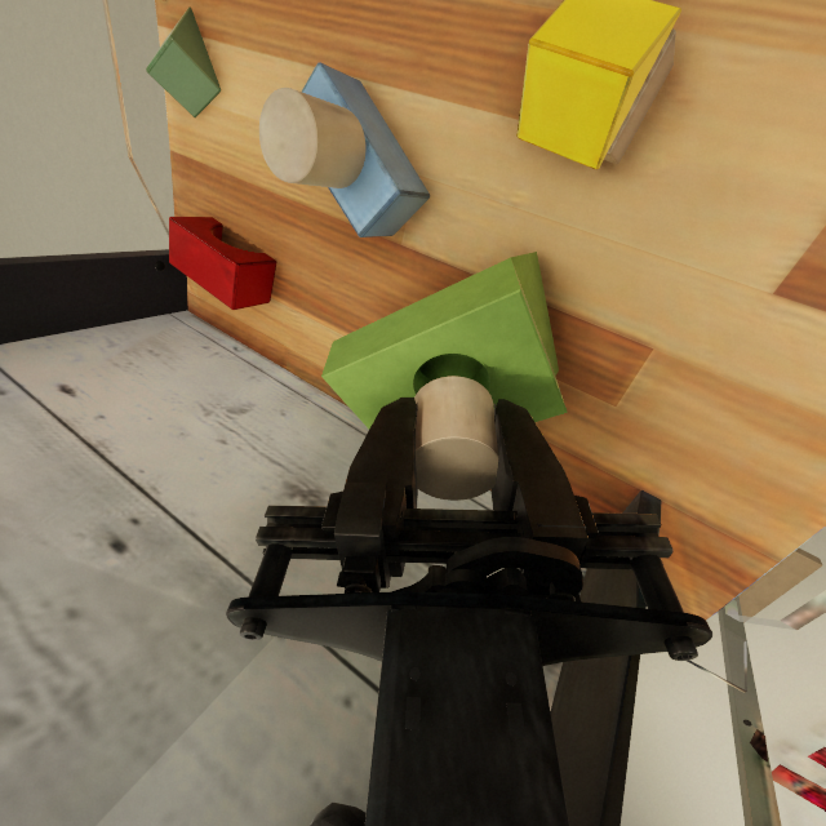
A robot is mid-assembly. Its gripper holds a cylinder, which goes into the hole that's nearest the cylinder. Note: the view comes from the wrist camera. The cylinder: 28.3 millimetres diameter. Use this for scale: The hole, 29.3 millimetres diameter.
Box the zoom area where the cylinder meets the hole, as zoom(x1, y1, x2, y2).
zoom(330, 310, 530, 510)
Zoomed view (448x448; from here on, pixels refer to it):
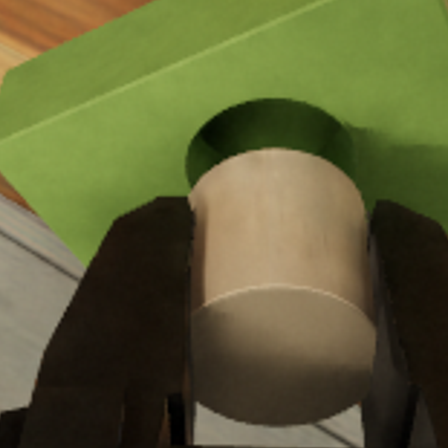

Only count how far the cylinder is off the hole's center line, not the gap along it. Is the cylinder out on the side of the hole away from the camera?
No

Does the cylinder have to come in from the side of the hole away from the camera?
No
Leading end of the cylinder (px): (273, 220)
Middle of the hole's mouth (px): (270, 167)
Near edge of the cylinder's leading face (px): (270, 146)
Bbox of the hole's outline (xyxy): [185, 98, 356, 228]
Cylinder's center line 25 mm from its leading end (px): (276, 339)
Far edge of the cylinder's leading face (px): (275, 284)
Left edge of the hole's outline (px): (185, 171)
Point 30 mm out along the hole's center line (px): (275, 300)
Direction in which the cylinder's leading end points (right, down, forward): [0.06, -0.66, 0.75]

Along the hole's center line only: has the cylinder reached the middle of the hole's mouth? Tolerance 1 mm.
No
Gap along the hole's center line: 15.2 mm
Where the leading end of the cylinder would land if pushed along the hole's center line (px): (271, 158)
